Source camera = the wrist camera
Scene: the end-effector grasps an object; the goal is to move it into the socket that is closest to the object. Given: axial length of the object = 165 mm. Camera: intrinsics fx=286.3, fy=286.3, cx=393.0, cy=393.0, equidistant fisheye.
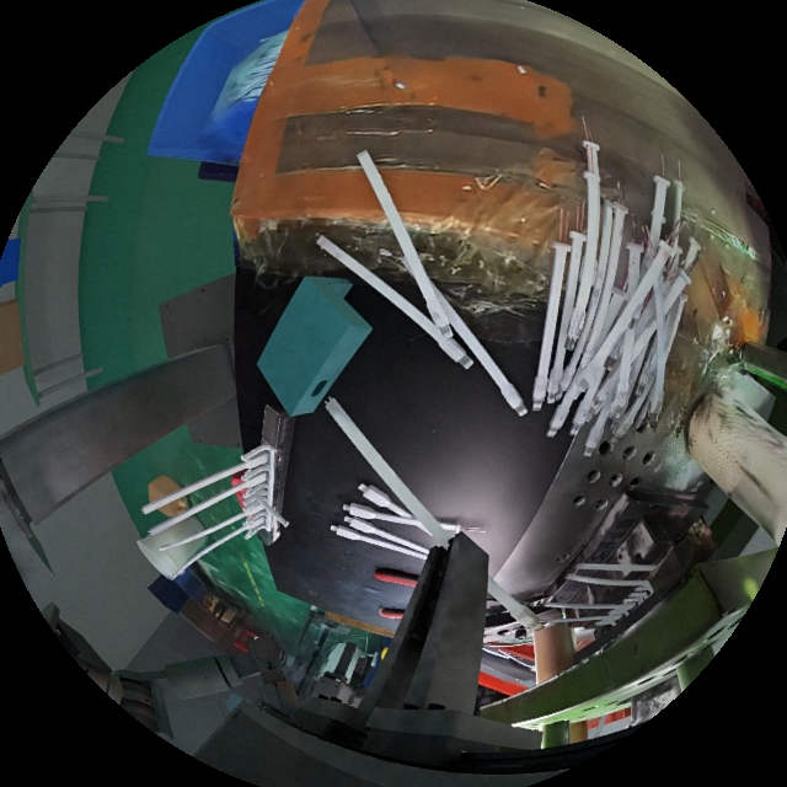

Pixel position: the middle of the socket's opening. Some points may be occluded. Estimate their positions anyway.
(319, 388)
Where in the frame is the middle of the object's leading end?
(327, 399)
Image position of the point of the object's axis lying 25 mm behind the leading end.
(360, 439)
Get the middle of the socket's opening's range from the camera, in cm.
13.7 cm
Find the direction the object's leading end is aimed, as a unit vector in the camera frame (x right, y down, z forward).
[-0.66, -0.73, 0.20]
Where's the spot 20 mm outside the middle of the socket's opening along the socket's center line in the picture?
(343, 420)
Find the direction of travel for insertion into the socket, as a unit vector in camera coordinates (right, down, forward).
[-0.64, -0.71, 0.29]
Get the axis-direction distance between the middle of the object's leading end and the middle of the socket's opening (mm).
6
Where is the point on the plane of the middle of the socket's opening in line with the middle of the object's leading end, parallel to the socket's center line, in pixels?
(320, 390)
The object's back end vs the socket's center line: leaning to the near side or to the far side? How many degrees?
5.0° to the far side
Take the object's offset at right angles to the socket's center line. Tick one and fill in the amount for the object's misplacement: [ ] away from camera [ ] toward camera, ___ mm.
Away from camera, 2 mm
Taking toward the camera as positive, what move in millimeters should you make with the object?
2 mm
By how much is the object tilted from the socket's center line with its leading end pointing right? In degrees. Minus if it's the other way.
-1.3
